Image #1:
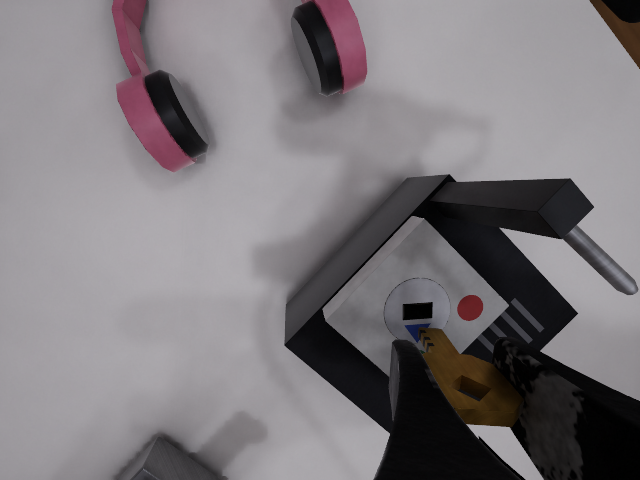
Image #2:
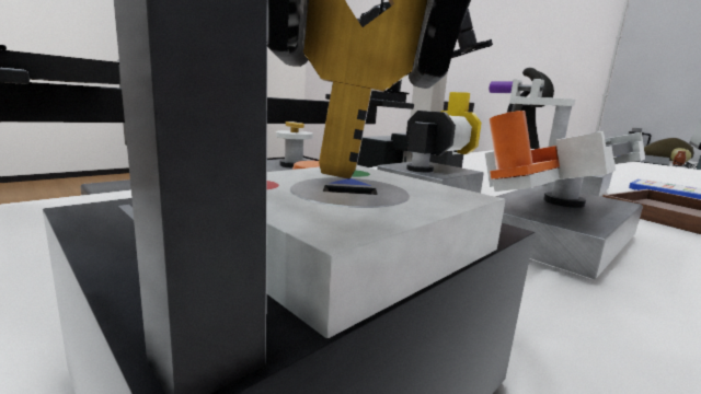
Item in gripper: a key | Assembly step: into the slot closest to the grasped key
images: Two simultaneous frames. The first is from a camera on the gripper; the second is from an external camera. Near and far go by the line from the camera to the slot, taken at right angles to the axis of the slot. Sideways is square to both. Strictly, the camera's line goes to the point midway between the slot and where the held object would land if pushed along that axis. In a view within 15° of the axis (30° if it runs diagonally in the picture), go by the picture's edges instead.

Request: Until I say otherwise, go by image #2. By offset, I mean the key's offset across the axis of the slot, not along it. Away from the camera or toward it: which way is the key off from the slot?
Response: away
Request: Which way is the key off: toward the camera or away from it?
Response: Away from the camera, 8 mm.
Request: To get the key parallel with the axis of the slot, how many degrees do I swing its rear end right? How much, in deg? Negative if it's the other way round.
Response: -7
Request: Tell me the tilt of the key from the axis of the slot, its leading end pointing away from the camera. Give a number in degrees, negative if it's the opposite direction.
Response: -1
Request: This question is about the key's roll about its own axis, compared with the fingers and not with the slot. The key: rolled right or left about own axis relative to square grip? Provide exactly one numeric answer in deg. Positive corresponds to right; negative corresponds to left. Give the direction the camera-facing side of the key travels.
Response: -2
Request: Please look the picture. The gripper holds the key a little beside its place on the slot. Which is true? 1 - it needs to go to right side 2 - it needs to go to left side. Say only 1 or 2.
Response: 1
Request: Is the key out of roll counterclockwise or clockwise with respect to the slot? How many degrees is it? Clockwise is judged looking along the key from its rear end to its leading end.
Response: 5° clockwise
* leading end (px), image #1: (427, 329)
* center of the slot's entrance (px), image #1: (417, 311)
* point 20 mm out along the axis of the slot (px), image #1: (437, 330)
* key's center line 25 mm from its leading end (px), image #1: (447, 360)
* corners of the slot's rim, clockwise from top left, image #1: (404, 305), (431, 303), (430, 316), (404, 318)
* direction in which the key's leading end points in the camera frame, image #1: [0.04, -0.18, 0.98]
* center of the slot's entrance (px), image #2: (350, 189)
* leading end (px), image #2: (335, 176)
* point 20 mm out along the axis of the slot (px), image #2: (355, 108)
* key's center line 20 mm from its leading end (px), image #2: (349, 101)
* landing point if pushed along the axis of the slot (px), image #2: (335, 181)
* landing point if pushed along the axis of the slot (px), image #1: (426, 328)
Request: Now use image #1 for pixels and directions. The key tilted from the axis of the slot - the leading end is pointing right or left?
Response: right
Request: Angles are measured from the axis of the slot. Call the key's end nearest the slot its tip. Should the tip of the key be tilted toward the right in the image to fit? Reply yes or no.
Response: no
